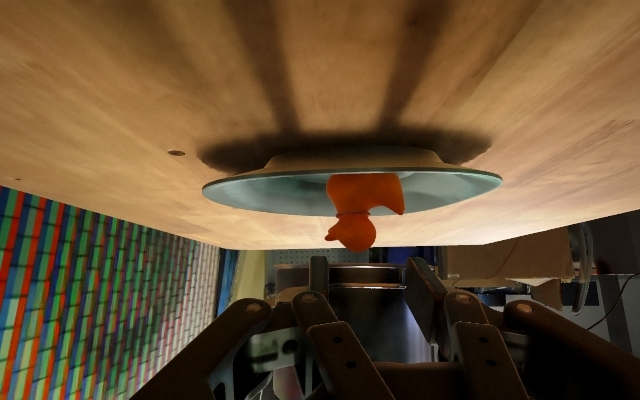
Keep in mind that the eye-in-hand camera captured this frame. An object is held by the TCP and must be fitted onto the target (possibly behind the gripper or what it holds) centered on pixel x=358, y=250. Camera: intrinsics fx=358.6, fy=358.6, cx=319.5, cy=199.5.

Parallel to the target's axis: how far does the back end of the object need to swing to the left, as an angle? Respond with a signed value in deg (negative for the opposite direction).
-1.3
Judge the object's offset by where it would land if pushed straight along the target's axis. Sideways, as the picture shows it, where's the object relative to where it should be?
Too far left
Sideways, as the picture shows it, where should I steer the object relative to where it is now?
Further right
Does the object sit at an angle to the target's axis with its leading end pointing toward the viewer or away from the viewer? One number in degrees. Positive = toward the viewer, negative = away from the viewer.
-0.4
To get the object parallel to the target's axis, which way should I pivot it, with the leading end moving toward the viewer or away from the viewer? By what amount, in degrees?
0.4° toward
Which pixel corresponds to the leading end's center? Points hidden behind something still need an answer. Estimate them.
[351, 266]
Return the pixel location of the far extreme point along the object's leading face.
[352, 268]
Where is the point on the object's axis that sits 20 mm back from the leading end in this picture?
[352, 300]
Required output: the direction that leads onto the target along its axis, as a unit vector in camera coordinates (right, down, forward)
[-0.02, -0.98, 0.22]
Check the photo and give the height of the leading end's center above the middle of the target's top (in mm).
9.6
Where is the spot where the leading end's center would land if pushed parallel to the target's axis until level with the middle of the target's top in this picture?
[350, 250]
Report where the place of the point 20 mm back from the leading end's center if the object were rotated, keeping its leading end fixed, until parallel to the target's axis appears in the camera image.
[352, 300]
